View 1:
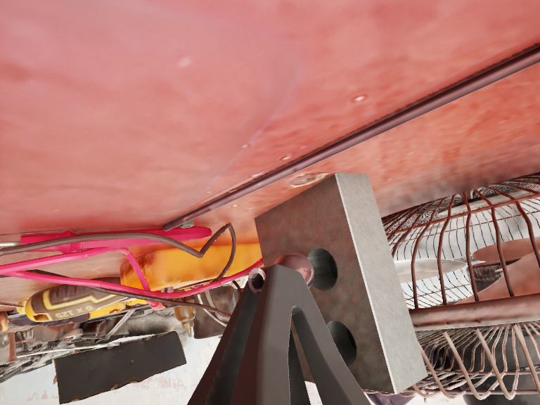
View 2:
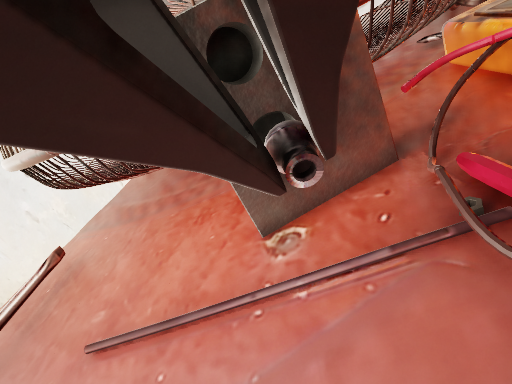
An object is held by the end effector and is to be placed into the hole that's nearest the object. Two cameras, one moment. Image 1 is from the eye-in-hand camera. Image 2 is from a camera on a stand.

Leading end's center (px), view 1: [300, 272]
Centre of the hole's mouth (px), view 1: [320, 269]
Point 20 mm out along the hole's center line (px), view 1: [283, 277]
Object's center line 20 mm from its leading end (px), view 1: [266, 279]
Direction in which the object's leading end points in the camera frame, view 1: [0.69, 0.01, 0.72]
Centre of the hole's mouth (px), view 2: [274, 137]
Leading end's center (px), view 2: [288, 142]
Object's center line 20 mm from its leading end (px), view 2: [299, 165]
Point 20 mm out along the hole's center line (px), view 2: [293, 151]
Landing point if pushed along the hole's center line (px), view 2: [279, 136]
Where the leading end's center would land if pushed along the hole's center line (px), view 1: [317, 268]
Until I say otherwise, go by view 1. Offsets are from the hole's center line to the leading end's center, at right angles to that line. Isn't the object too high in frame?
Yes
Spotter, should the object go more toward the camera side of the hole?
Yes
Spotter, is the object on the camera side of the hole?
No
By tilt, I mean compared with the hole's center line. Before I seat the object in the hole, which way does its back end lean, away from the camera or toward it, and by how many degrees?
Toward the camera, by 11 degrees.
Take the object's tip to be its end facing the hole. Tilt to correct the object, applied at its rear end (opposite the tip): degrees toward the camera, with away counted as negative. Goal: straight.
-11°
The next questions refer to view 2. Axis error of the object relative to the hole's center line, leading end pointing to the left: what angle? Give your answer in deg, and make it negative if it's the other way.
-10
